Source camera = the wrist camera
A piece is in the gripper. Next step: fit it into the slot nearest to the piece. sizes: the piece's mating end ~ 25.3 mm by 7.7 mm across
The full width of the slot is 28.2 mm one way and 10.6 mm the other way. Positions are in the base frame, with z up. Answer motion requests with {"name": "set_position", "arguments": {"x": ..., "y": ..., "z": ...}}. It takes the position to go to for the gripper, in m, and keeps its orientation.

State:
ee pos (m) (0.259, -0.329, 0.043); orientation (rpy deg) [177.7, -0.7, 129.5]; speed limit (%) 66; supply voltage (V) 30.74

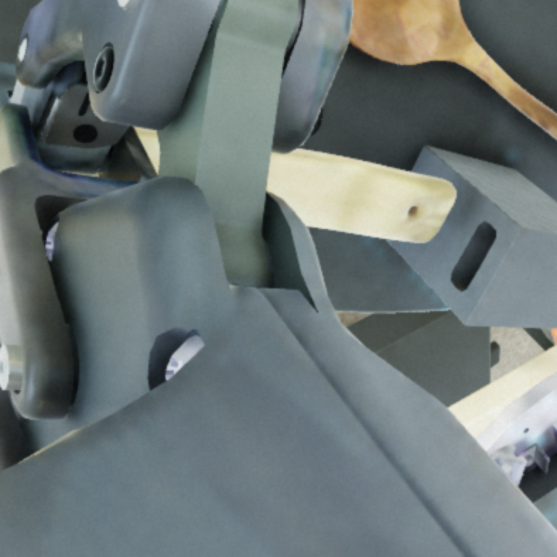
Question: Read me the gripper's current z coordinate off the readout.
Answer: 0.043
